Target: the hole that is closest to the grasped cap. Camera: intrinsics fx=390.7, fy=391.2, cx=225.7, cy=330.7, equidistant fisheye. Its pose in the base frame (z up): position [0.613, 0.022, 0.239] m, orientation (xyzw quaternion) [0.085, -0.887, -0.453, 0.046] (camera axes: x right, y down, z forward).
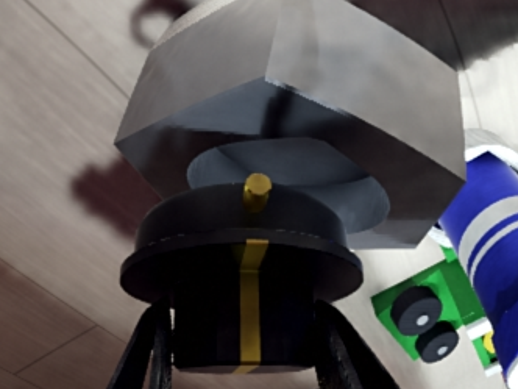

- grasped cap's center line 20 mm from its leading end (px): (241, 289)
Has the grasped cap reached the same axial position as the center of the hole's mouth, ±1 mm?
no
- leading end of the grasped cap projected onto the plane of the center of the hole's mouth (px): (253, 173)
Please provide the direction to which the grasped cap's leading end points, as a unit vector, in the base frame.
[0.09, -0.44, -0.90]
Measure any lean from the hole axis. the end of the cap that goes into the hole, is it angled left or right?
left
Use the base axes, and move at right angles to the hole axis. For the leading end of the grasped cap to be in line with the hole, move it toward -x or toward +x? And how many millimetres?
17 mm -x
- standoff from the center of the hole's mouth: 23 mm
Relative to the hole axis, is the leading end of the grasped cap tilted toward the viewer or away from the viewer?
away
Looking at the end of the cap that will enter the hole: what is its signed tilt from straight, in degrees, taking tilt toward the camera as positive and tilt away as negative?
-5°
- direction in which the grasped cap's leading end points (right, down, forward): [0.00, -0.99, 0.16]
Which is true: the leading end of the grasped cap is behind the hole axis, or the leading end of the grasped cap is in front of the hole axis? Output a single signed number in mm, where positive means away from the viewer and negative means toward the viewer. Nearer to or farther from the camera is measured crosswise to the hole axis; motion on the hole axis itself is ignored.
-15
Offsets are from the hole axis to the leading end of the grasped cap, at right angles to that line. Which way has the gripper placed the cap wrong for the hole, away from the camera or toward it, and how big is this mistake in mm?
Toward the camera, 15 mm.
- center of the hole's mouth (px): (287, 197)
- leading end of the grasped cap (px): (240, 232)
